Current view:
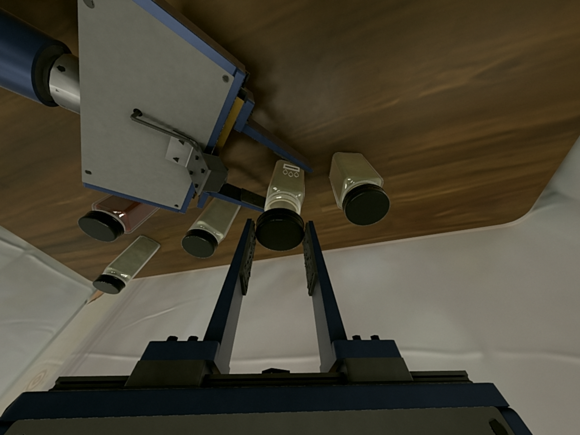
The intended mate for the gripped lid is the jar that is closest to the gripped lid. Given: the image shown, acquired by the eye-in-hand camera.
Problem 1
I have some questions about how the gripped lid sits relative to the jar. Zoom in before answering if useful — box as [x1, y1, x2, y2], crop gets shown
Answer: [230, 160, 330, 260]
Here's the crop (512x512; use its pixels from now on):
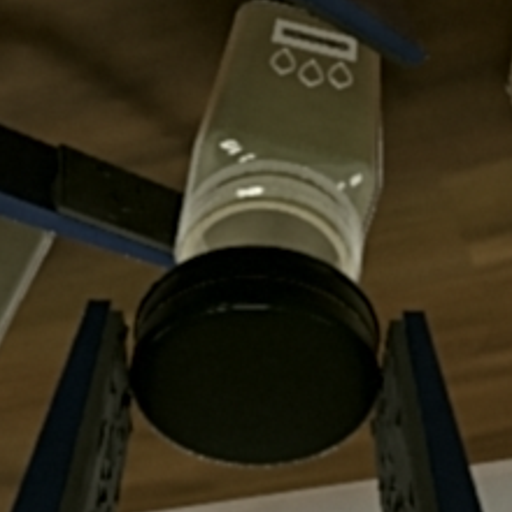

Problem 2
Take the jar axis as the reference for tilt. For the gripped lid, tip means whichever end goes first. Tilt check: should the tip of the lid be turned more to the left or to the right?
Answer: right

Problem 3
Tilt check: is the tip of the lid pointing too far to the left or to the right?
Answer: left

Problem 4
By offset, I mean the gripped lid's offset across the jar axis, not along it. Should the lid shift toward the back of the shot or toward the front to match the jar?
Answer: Toward the back

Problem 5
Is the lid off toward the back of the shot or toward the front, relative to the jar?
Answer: Toward the front

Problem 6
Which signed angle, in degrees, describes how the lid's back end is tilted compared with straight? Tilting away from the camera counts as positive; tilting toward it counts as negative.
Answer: +5°

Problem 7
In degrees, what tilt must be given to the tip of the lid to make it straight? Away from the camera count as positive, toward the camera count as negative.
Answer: +5°

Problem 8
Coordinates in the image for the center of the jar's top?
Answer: (265, 276)

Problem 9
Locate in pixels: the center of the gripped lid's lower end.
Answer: (257, 337)

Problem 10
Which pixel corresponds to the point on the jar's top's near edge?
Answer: (277, 200)

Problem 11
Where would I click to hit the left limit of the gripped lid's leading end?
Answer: (133, 324)

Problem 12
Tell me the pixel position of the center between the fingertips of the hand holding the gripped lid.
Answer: (255, 371)

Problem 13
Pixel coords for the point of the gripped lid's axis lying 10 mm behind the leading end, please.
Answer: (255, 381)

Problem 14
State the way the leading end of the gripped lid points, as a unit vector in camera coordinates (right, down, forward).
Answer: [0.00, -0.67, 0.74]

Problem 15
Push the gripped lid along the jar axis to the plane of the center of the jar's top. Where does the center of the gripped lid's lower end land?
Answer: (272, 239)

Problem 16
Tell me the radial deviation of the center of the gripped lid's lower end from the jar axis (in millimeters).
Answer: 9
